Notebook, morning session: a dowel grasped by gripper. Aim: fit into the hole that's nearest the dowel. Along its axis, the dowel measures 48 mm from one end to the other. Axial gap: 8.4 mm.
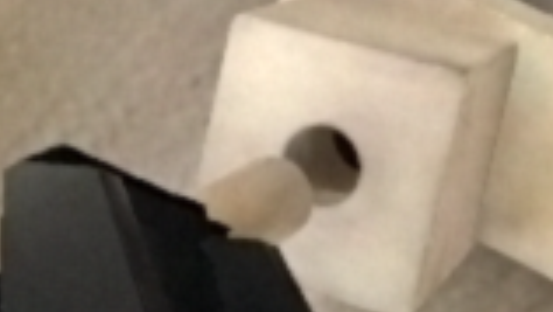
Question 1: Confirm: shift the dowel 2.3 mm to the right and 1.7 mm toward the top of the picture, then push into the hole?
Yes. It's already straight, so go ahead.
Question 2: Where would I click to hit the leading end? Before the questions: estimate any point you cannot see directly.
(275, 196)
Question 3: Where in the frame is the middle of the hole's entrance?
(320, 166)
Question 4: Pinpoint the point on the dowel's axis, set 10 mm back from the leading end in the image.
(240, 217)
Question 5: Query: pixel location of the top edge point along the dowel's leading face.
(275, 154)
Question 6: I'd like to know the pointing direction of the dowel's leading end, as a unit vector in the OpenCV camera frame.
[0.36, -0.07, 0.93]
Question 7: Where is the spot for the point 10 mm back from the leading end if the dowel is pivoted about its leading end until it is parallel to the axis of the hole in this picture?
(240, 217)
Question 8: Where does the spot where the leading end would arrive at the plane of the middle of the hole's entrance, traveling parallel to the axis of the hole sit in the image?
(301, 179)
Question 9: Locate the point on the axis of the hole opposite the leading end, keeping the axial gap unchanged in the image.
(294, 182)
